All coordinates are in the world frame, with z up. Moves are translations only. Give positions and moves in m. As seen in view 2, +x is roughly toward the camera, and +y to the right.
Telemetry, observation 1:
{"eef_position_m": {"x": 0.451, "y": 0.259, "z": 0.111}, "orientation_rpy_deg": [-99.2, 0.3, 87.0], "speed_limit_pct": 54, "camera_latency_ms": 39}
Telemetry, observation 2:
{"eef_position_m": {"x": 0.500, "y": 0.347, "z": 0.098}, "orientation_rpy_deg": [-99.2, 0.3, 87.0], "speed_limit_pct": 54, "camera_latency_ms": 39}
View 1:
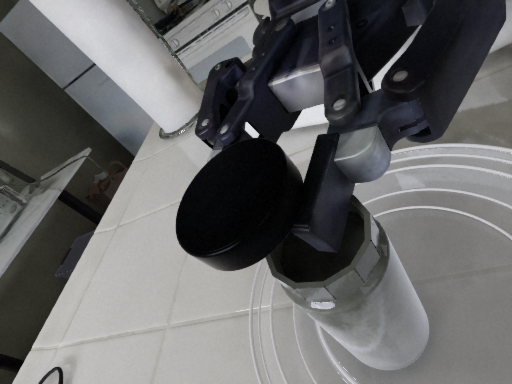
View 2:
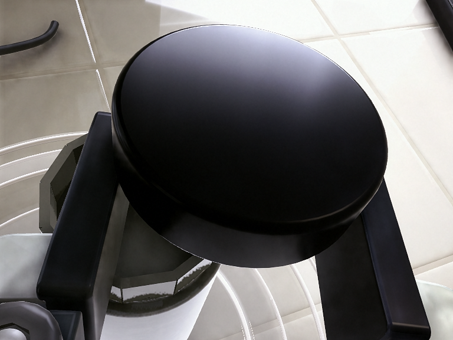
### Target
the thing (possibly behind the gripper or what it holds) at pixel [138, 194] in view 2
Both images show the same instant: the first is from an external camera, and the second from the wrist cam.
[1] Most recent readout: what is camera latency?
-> 39 ms
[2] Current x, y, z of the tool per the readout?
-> {"x": 0.500, "y": 0.347, "z": 0.098}
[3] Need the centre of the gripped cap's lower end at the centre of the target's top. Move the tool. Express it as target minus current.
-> {"x": 0.001, "y": -0.018, "z": -0.017}
